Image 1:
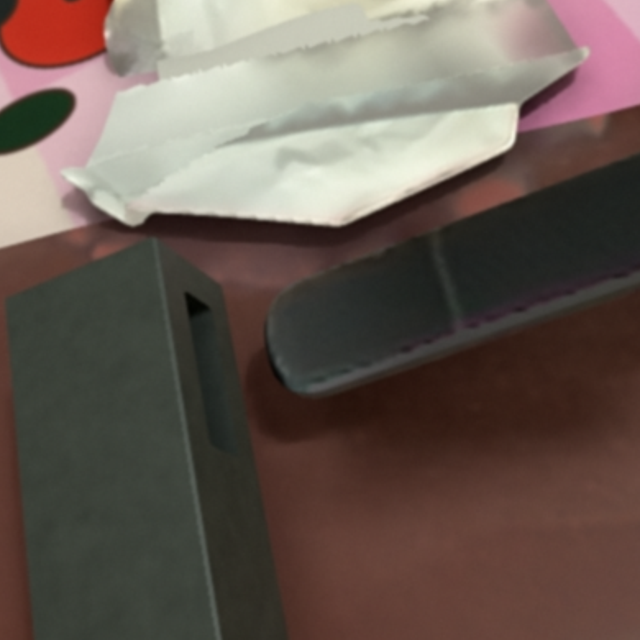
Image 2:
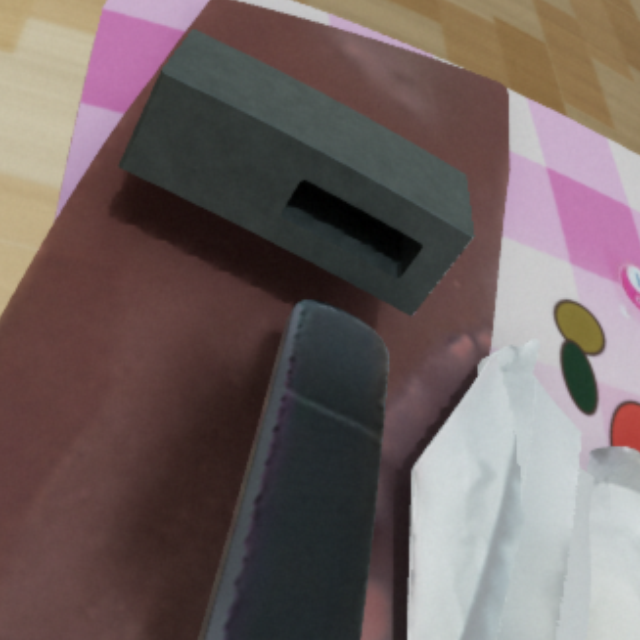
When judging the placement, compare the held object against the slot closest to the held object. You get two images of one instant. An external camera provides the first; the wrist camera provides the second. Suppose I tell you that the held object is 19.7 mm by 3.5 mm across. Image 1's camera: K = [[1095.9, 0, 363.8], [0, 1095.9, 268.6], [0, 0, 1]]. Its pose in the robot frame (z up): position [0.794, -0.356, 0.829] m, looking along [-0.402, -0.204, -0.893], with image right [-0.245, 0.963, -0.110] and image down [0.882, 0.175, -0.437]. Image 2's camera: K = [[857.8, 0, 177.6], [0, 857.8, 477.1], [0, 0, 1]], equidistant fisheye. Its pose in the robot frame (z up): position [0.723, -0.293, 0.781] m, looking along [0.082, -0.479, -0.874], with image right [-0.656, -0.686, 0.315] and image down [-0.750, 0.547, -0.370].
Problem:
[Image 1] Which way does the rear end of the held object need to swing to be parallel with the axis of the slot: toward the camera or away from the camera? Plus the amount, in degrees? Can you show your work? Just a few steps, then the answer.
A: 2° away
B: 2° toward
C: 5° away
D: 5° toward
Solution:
If it were straight, the held object would be seen about 71° from end-on
It's seen about 66° from end-on
Its rear end leans 71 - 66 = 5° toward the camera, so its leading end points away from the camera
So: C
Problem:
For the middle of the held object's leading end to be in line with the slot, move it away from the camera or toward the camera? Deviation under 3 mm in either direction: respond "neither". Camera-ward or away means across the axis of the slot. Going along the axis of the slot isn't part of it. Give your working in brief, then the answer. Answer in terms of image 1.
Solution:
Image 1: leading end at (270, 351), slot at (211, 372)
Image 2: leading end at (342, 317), slot at (352, 230)
Let g be the gap along the axis, d the offset away from image 1's camera, and s the offset downward in image 1
s ≈ 0.2 mm
In image 1 it looks 10.1 mm out along the axis: 0.92 g + 0.39 d = 10.1
In image 2 it looks 16.4 mm out along the axis: 0.48 g + 0.88 d + 0.01 s = 16.4
Solving: g = 4.0 mm, d = 16.4 mm
So: Toward
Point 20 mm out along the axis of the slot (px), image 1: (332, 326)
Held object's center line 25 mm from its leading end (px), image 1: (409, 301)
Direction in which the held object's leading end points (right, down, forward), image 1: [-0.89, 0.33, 0.30]
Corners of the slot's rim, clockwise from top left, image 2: (302, 178), (424, 245), (398, 279), (279, 215)
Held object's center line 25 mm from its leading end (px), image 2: (329, 394)
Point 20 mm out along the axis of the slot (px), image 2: (345, 289)
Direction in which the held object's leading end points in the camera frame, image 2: [0.24, -0.65, 0.72]
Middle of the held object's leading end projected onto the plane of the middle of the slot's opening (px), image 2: (344, 306)
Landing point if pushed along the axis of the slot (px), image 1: (248, 359)
